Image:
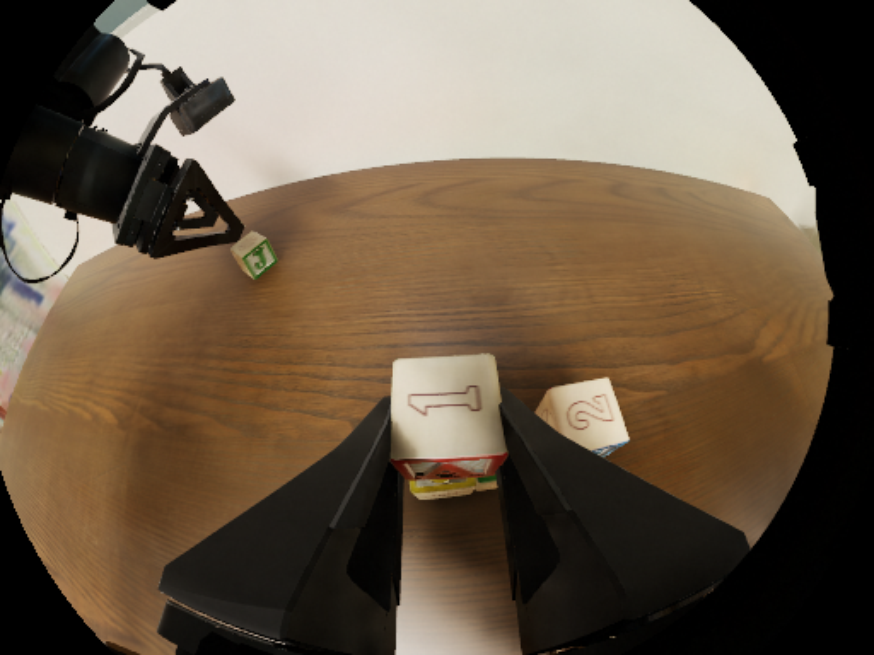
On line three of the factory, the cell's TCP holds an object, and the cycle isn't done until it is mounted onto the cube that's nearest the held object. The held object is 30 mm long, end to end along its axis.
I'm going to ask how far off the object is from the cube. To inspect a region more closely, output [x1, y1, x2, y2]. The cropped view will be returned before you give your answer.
[370, 330, 550, 510]
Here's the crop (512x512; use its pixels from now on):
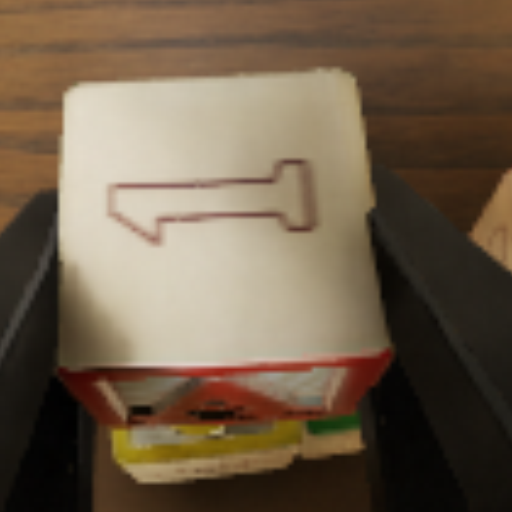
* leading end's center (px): (222, 306)
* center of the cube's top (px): (198, 369)
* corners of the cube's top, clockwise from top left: (97, 292), (278, 270), (307, 446), (112, 469)
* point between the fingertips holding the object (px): (216, 223)
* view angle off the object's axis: 17.4°
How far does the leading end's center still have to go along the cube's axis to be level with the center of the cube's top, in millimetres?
Can't tell exactly when looking along the axis: about 30 to 45 mm. A look from the side would help.
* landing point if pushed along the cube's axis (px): (226, 372)
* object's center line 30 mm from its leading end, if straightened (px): (216, 215)
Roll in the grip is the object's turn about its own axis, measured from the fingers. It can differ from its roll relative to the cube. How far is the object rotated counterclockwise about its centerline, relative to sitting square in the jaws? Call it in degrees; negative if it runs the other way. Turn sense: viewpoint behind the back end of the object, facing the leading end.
-0.6
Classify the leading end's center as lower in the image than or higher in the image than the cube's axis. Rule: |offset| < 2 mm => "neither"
neither
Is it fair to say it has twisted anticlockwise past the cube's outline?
No
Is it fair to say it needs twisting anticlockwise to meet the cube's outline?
Yes
